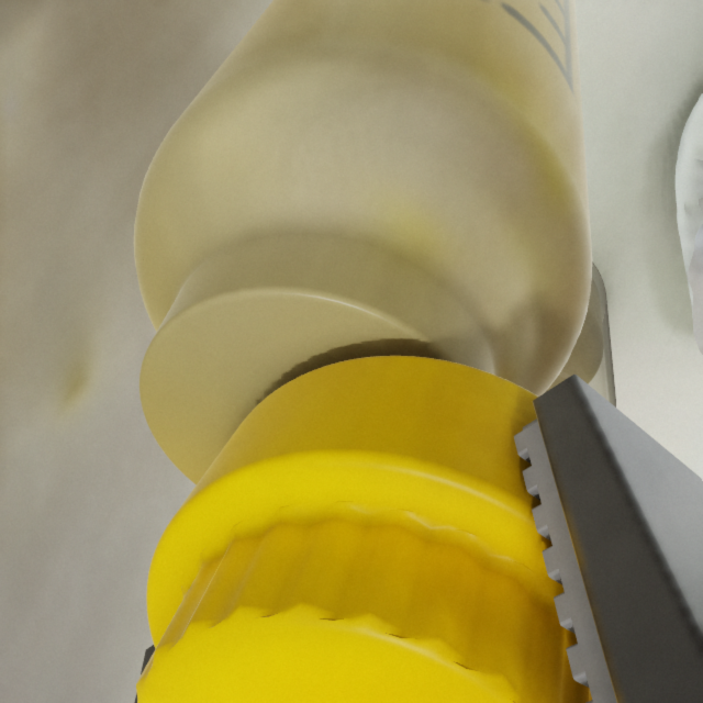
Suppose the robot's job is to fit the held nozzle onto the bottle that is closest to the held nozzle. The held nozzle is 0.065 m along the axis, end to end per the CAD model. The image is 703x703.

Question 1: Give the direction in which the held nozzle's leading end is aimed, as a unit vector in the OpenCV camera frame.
[0.26, -0.44, 0.86]
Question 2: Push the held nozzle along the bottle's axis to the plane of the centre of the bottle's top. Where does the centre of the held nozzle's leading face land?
(429, 464)
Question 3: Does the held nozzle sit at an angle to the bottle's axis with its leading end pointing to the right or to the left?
right
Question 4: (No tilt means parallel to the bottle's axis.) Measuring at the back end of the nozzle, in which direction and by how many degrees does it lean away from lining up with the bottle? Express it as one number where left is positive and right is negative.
+6.4°
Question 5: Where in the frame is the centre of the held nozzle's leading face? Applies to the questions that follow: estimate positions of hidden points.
(417, 544)
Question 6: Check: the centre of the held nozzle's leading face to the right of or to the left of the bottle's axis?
right
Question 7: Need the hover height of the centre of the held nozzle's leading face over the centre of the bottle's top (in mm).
13.3
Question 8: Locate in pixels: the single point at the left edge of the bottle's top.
(135, 395)
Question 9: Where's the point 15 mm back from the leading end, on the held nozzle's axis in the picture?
(392, 634)
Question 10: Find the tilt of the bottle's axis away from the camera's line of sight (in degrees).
49.6
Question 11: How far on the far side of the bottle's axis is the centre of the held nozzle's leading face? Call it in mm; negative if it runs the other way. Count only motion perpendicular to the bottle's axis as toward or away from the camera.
+0.2
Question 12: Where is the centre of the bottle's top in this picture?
(308, 435)
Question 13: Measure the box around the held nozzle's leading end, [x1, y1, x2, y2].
[220, 353, 643, 698]
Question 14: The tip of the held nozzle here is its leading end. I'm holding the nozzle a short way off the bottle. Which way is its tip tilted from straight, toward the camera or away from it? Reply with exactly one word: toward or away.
away
